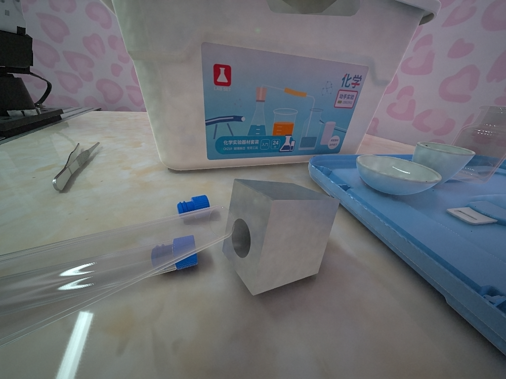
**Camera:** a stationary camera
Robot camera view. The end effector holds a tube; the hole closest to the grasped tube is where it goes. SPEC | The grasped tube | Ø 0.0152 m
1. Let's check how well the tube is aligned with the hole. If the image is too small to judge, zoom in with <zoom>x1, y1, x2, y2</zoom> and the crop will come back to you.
<zoom>50, 109, 320, 379</zoom>
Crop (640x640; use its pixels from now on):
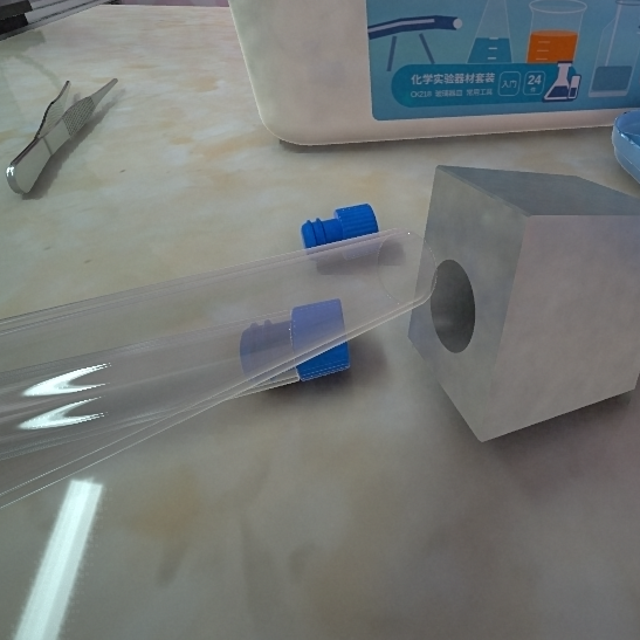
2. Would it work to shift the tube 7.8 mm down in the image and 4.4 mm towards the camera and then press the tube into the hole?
Not yet. Swing the tube's rear end 12° up in the image and 25° away from the camera, pivoting on its leading end. Then make that move, and guide it straight in.
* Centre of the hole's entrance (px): (450, 305)
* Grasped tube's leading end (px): (404, 267)
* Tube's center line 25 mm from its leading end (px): (287, 308)
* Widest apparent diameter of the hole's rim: 94 px
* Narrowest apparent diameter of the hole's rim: 44 px
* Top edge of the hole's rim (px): (447, 259)
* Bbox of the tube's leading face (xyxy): [374, 227, 437, 306]
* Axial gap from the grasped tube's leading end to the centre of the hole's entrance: 6.9 mm
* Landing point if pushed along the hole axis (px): (436, 265)
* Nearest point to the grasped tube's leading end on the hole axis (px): (417, 309)
